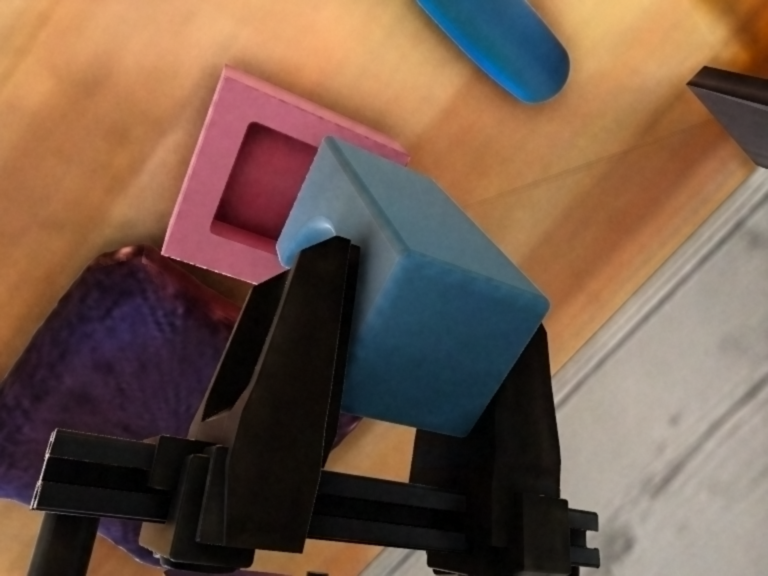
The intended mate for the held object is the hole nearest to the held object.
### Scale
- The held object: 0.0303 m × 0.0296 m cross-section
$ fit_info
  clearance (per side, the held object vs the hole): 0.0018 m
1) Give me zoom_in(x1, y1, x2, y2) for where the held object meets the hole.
zoom_in(80, 0, 500, 420)
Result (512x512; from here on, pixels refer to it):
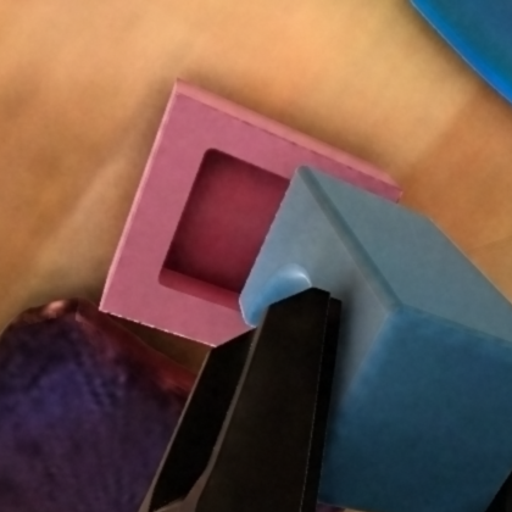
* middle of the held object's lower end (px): [334, 258]
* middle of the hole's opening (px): [250, 242]
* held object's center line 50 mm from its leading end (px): [413, 394]
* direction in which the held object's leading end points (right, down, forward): [-0.27, -0.49, 0.83]
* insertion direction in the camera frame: [-0.21, -0.43, 0.88]
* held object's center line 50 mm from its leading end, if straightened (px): [395, 374]
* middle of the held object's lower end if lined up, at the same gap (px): [261, 287]
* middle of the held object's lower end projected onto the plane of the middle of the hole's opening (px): [312, 218]
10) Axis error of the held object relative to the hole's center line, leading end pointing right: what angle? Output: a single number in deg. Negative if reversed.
-2
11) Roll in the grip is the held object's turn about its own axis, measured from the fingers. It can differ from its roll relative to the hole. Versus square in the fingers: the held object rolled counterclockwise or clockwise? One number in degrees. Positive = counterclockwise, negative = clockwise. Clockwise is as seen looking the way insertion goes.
0
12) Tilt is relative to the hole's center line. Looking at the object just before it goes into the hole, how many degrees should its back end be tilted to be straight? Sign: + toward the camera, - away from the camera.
+5°
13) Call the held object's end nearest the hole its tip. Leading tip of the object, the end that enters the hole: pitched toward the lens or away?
Toward the lens
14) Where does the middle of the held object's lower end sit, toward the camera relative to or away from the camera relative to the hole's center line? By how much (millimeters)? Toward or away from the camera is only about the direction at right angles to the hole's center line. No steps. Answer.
toward, 0.3 mm
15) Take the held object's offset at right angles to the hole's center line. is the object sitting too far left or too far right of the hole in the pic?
too far right
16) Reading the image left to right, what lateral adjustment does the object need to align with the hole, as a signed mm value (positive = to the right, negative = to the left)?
-15.4 mm
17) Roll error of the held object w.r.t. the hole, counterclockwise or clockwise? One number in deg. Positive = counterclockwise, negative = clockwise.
-1
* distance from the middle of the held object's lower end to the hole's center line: 15.4 mm
